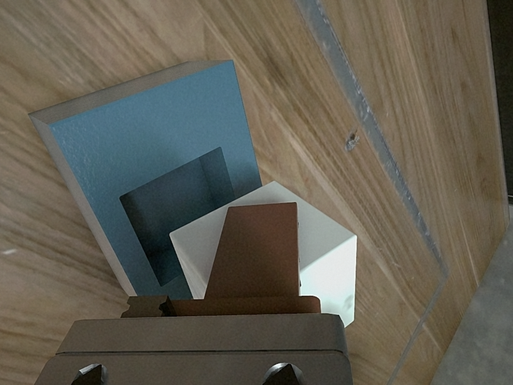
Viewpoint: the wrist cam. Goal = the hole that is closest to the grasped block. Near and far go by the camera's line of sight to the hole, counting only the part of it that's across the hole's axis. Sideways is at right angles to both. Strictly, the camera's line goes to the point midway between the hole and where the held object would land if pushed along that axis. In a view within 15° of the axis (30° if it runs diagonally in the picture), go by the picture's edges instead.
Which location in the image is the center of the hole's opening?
(191, 216)
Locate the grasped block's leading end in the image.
(235, 246)
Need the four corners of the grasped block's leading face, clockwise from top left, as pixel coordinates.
(168, 232), (274, 179), (284, 257), (198, 311)
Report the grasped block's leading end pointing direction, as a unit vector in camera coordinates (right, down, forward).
[-0.55, -0.42, 0.72]
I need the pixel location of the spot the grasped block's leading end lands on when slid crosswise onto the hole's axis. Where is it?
(223, 236)
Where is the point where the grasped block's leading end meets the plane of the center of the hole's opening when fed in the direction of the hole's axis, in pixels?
(202, 226)
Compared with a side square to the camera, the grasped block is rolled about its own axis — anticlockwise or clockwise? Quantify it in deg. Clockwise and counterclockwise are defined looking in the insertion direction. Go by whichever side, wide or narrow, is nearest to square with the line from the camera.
22° clockwise
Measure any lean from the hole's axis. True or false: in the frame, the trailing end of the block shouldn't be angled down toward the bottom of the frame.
True
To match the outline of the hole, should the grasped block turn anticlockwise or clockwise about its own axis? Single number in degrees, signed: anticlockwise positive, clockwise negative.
0
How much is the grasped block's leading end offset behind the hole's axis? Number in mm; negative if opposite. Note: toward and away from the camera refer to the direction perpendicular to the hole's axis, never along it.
10.0
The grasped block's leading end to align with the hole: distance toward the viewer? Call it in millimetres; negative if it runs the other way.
10.0
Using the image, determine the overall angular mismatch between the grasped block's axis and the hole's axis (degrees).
11
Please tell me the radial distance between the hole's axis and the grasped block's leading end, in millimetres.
10.1
